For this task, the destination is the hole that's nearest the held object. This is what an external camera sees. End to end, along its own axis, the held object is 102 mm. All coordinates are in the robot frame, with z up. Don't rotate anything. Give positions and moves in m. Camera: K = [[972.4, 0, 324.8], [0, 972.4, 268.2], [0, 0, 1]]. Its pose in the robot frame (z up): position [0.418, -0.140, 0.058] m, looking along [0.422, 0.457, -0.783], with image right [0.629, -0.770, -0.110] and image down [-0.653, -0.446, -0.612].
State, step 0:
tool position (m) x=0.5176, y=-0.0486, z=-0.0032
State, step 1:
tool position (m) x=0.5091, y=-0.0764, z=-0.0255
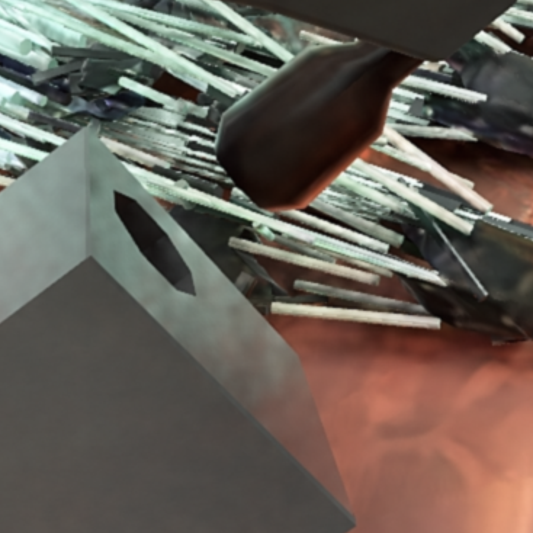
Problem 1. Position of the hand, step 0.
x=0.5176, y=-0.0486, z=-0.0032
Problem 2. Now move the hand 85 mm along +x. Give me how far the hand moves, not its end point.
x=0.0850, y=0.0000, z=0.0000
